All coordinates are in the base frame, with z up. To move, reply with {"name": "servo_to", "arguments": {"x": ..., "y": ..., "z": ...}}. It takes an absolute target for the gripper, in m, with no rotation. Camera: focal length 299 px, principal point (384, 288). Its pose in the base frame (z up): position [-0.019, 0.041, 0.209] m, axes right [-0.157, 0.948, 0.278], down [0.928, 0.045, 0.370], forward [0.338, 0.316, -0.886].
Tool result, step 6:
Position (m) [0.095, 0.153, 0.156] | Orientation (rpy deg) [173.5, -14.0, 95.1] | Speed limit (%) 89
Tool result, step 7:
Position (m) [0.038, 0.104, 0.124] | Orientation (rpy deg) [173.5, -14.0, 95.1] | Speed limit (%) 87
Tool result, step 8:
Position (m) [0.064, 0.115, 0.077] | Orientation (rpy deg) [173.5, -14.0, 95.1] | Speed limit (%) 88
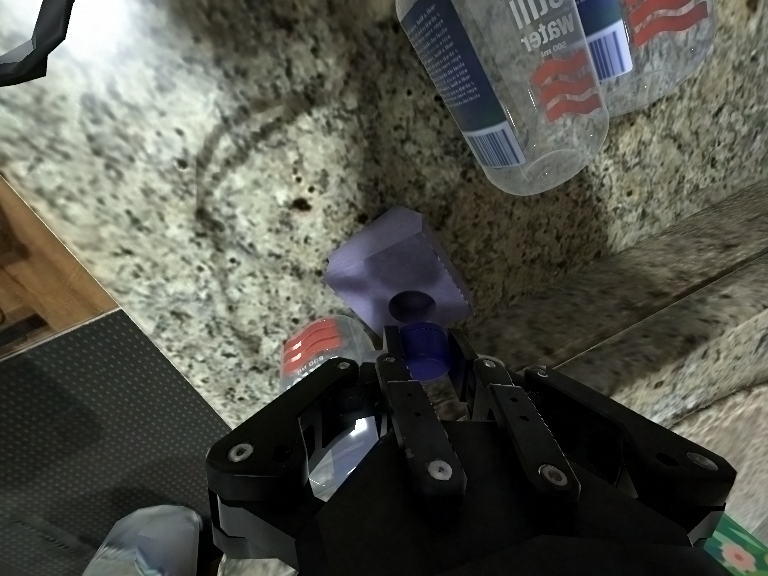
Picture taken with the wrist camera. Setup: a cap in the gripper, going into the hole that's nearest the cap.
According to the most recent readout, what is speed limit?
88%
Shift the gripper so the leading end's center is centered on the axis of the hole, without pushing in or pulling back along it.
{"name": "servo_to", "arguments": {"x": 0.073, "y": 0.113, "z": 0.072}}
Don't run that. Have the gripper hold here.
{"name": "servo_to", "arguments": {"x": 0.064, "y": 0.115, "z": 0.077}}
